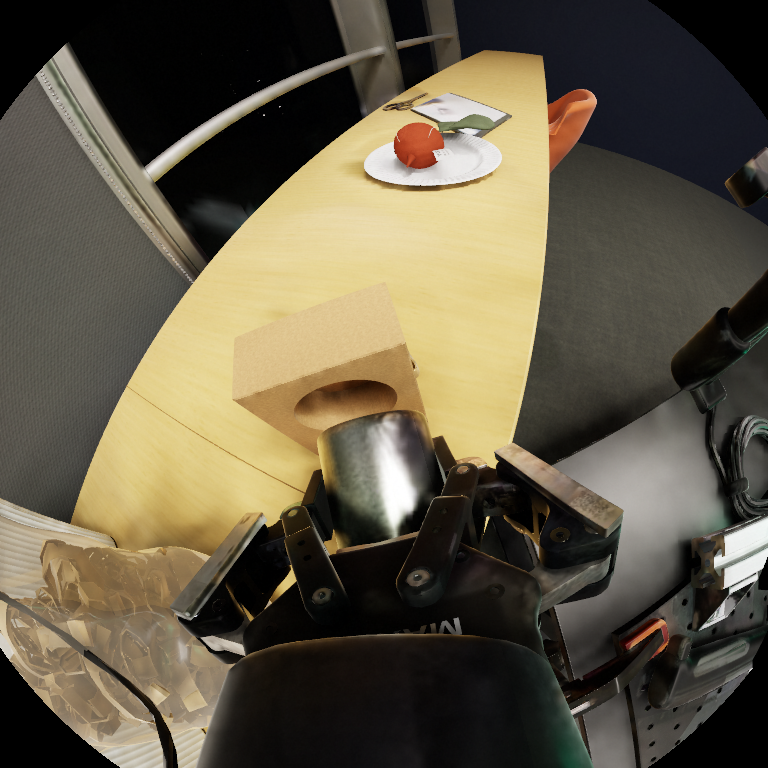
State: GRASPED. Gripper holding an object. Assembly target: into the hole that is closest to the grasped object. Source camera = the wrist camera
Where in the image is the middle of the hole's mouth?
(346,408)

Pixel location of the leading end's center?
(370,426)

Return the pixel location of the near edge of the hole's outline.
(339,381)

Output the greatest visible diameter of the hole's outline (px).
105

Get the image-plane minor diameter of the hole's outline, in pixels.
47

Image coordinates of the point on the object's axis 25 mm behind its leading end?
(381,473)

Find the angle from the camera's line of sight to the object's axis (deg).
78.6

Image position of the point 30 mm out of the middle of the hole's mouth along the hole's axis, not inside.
(356,458)

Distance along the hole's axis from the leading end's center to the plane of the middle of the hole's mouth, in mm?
18 mm

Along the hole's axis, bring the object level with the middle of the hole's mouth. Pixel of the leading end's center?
(363,396)

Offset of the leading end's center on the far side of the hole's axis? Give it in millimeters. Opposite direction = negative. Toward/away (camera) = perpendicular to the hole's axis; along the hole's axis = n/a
-10

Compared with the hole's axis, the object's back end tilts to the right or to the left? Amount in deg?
0.9° right

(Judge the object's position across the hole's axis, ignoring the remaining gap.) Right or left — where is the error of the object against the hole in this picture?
Right

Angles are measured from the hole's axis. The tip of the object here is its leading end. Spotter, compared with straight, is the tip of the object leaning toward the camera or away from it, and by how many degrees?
Toward the camera, 10.6°

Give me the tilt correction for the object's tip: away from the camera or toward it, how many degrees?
Away from the camera, 10.6°
